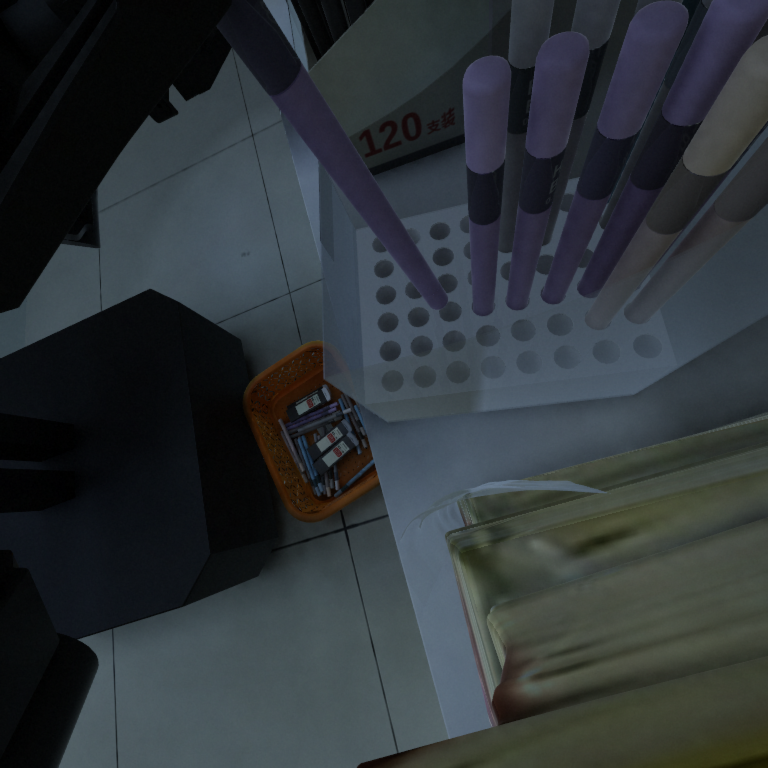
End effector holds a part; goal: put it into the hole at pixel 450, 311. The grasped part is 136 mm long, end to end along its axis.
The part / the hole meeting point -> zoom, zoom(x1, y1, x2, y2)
zoom(390, 240, 490, 340)
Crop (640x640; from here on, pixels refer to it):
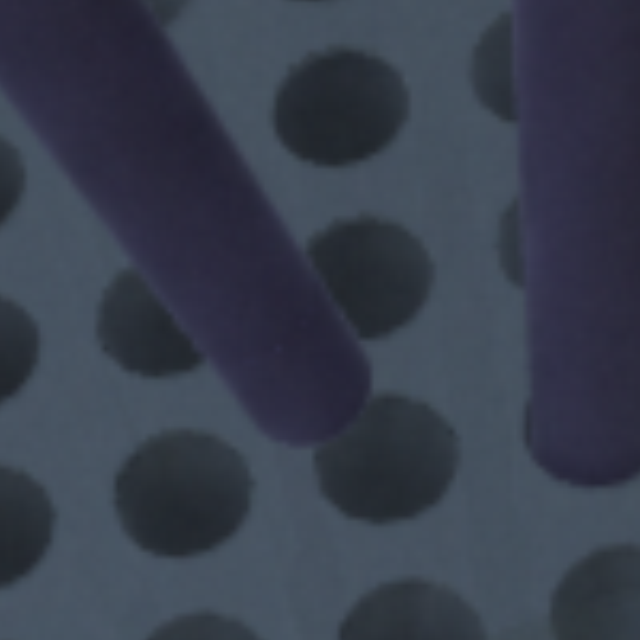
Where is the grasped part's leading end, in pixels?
(315, 395)
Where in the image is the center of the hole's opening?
(385, 456)
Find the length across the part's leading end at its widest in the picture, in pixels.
132 px
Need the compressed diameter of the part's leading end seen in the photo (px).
107 px
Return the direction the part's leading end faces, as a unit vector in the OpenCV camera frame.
[0.44, 0.25, 0.86]
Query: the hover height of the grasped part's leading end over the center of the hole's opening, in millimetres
3 mm
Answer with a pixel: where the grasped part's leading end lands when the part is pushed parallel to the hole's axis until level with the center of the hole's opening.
(320, 418)
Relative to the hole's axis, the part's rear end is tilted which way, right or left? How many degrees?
Left, 11.4°
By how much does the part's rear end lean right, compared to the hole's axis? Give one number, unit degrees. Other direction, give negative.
-11.4
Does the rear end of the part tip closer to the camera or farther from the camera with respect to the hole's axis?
Farther
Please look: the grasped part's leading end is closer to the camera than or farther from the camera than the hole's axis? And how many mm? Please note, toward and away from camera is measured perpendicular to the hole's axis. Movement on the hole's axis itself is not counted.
Farther, 4 mm
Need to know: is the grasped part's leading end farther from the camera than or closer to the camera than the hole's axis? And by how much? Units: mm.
Farther, 4 mm
